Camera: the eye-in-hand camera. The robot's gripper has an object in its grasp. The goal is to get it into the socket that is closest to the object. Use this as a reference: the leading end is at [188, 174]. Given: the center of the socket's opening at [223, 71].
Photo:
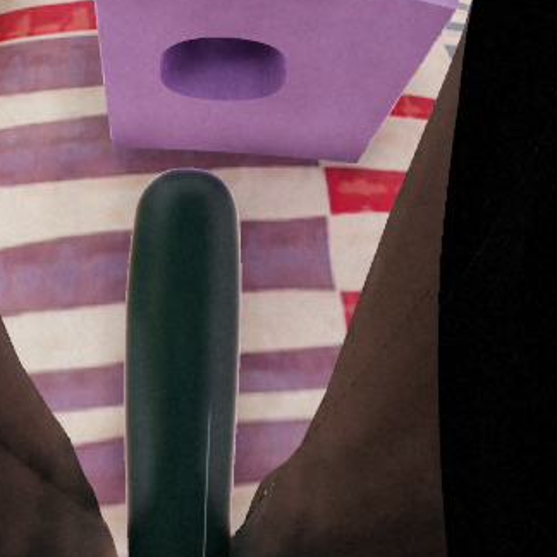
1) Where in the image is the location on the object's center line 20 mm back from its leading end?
[183, 302]

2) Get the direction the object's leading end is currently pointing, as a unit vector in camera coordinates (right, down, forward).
[0.01, -0.99, 0.16]

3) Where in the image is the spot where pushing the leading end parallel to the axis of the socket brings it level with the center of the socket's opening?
[193, 71]

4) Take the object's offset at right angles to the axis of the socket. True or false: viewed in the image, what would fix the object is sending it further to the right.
True

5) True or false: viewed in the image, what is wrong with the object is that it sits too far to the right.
False

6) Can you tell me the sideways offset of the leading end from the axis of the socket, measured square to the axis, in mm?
5
